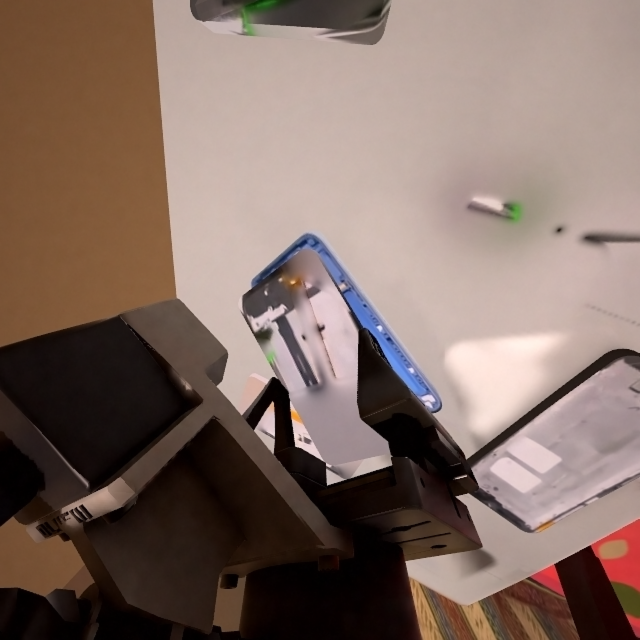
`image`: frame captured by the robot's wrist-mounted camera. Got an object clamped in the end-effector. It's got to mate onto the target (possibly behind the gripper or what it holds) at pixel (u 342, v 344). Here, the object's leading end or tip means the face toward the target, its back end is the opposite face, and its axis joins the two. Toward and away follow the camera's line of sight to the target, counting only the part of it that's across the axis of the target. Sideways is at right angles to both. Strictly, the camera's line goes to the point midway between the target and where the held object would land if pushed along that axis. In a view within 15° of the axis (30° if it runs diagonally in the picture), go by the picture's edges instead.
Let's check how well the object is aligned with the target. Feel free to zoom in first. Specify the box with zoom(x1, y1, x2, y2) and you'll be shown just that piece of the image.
zoom(150, 160, 510, 520)
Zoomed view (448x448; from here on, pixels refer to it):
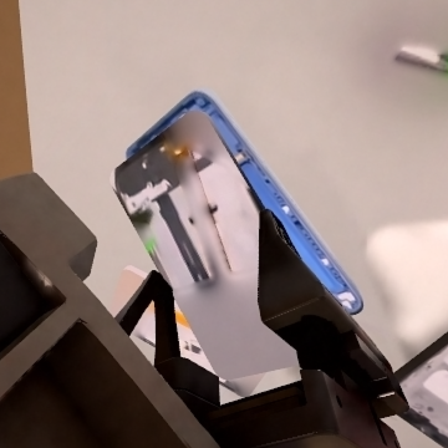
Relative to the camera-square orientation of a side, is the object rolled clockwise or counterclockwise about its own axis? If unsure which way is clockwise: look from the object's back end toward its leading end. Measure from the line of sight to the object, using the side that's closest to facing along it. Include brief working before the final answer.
Across its leading end, its midline runs from (152, 144) to (283, 364)
Square to the camera, that would run from (126, 171) to (318, 345)
So it's rolled about 19° clockwise
Answer: clockwise
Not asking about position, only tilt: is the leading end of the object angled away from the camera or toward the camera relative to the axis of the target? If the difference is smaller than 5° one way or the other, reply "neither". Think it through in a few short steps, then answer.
If it were straight, the object would be seen about 40° from end-on
It's seen about 26° from end-on
Its back end leans 40 - 26 = 14° toward the camera, so its leading end points away from the camera
Answer: away
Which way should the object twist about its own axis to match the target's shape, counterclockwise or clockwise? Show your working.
Across its leading end, its midline runs from (152, 144) to (283, 364)
Matched to the target, that would run from (147, 148) to (288, 362)
So it's rolled about 3° clockwise
Answer: counterclockwise
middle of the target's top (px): (239, 229)
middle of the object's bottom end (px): (217, 254)
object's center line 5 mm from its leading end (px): (214, 257)
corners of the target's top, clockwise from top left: (120, 155), (199, 79), (370, 310), (269, 339)
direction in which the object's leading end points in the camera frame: [0.31, -0.17, 0.93]
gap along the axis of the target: 35.0 mm
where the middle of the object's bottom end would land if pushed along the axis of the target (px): (235, 224)
